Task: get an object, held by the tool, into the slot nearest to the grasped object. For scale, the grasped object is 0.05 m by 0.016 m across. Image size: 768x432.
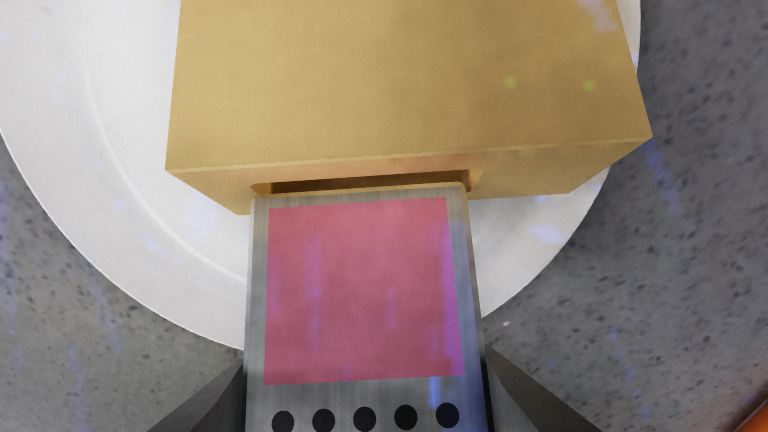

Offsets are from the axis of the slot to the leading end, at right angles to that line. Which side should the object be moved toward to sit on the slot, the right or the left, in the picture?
right

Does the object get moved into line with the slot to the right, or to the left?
right

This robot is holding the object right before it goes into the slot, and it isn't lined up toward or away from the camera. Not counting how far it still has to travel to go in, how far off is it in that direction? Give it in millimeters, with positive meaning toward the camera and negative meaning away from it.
-4.7 mm
